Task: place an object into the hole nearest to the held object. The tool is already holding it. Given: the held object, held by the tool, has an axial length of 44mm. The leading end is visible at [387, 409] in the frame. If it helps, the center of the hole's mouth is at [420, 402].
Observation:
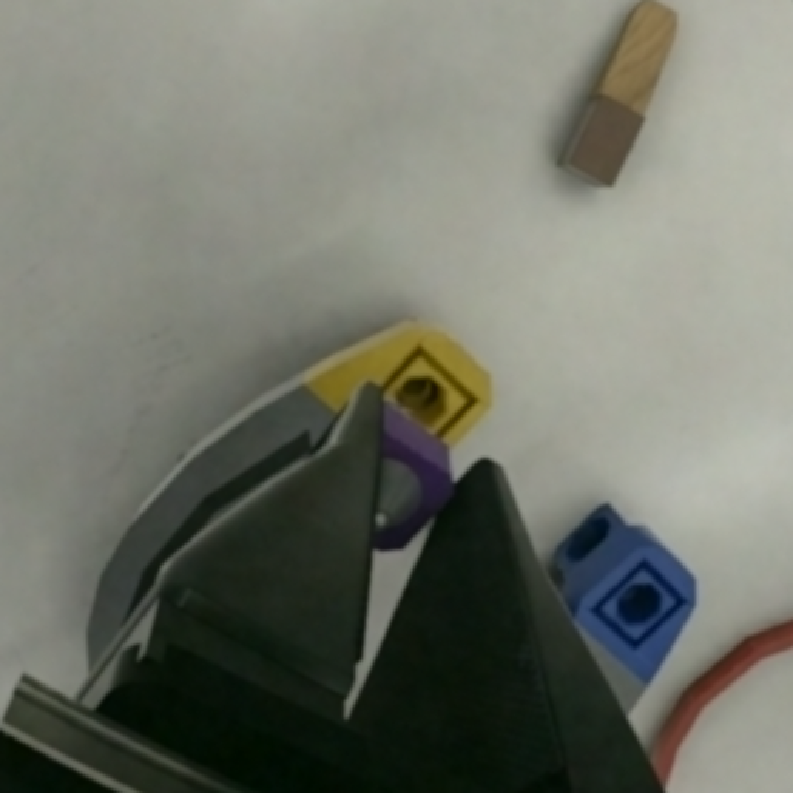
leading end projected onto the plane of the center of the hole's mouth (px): [383, 387]

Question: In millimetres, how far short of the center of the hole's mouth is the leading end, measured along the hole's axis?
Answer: Hard to tell when looking along the axis: probably 16 to 37 mm. A look from the side would help.
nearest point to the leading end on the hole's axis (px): [428, 425]

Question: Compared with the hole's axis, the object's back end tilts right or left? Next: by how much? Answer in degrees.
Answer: left, 4°

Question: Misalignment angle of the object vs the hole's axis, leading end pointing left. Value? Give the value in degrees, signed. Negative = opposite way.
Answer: -4

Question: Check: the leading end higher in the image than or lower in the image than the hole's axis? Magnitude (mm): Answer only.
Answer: higher, 3.8 mm

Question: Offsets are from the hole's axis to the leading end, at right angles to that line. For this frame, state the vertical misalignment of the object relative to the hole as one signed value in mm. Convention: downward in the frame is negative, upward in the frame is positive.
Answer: +3.8 mm

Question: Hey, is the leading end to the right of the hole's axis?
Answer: no
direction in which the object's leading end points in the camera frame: [0.03, -0.44, 0.90]
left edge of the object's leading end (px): [372, 408]

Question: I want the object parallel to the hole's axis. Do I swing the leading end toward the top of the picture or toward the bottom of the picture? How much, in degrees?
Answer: down, 12°

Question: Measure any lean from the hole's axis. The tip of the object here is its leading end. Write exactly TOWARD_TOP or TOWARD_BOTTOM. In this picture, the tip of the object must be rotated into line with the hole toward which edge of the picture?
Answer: TOWARD_BOTTOM
